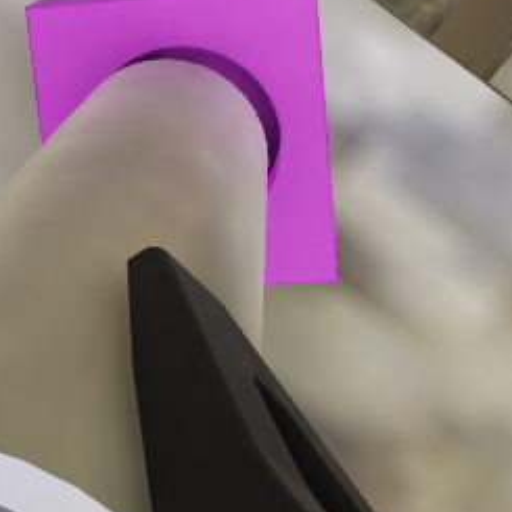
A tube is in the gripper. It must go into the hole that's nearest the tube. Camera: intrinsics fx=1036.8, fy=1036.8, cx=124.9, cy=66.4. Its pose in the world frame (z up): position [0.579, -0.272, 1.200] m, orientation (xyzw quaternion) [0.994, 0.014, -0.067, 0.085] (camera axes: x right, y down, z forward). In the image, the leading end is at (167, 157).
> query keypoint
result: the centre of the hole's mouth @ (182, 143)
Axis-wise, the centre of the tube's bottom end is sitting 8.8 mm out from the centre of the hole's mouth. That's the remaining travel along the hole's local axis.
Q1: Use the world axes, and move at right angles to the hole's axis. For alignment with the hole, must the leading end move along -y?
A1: no
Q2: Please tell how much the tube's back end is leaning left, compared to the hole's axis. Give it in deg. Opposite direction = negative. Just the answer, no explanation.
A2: 0
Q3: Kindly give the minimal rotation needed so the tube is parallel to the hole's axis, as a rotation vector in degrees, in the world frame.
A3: [0, 0, 0]
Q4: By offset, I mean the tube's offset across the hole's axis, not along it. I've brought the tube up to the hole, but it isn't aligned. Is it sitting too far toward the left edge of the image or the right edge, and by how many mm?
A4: The left edge, 2.7 mm
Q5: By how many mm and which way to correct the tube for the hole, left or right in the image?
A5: 2.7 mm right
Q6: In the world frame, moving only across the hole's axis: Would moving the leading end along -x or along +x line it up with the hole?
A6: +x
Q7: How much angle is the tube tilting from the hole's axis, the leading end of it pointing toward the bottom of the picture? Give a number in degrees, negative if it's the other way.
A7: 0
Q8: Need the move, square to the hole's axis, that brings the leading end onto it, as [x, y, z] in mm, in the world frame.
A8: [2.7, 1.3, 0.0]
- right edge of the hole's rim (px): (281, 146)
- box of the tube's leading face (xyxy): [70, 59, 267, 252]
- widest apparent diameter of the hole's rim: 197 px
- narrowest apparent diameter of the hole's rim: 189 px
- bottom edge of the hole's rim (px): (181, 237)
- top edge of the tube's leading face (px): (168, 59)
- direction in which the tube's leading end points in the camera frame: [0.14, -0.16, 0.98]
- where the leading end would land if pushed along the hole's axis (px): (170, 148)
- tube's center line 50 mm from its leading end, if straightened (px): (140, 227)
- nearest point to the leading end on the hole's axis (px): (179, 152)
